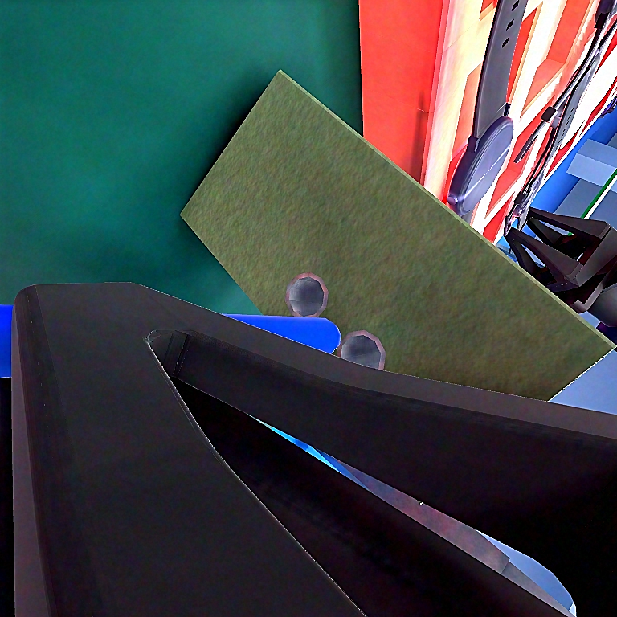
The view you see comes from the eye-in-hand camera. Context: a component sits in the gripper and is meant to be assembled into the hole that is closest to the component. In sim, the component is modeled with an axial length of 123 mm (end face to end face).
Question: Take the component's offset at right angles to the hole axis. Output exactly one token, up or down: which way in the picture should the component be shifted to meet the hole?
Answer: down

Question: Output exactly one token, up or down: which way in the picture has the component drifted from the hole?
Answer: up

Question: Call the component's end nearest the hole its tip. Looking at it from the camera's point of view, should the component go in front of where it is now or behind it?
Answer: front

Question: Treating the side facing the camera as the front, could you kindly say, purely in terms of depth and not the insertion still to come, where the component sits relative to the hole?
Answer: Behind it

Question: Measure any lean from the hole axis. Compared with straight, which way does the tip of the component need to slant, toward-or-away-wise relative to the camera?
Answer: Away from the camera

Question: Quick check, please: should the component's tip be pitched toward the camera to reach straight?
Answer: No

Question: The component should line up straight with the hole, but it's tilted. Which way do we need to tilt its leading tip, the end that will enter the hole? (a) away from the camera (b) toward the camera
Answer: a

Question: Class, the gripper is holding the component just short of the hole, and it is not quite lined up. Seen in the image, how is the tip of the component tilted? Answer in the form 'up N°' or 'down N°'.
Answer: down 3°

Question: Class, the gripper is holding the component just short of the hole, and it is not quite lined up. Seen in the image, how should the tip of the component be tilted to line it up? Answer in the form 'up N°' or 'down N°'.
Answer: up 3°
